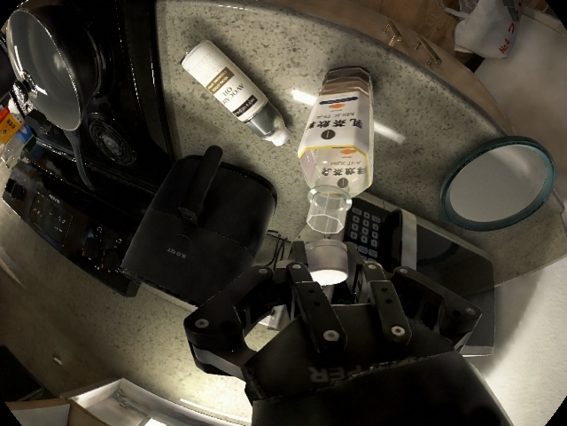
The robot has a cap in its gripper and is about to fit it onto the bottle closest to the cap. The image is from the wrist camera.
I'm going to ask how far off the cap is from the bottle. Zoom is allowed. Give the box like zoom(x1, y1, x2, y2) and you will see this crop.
zoom(270, 180, 370, 280)
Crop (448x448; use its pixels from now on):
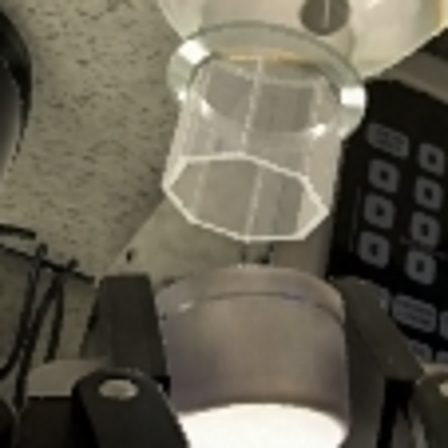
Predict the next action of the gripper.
Tilt the cap's rear end 13.7° left and 3.0° farther from the camera, pivoting on its leading end. Shift the cap 0.0037 m left and 0.0127 m closer to the camera. Then push it straight on.
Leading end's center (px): (243, 311)
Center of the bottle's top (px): (243, 200)
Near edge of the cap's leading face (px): (254, 263)
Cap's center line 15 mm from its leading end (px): (247, 400)
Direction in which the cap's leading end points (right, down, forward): [0.04, -0.82, 0.57]
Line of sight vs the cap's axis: 64.0°
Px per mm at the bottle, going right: 6.4
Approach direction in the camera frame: [0.27, -0.82, 0.50]
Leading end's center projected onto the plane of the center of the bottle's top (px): (258, 243)
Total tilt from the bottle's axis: 14.0°
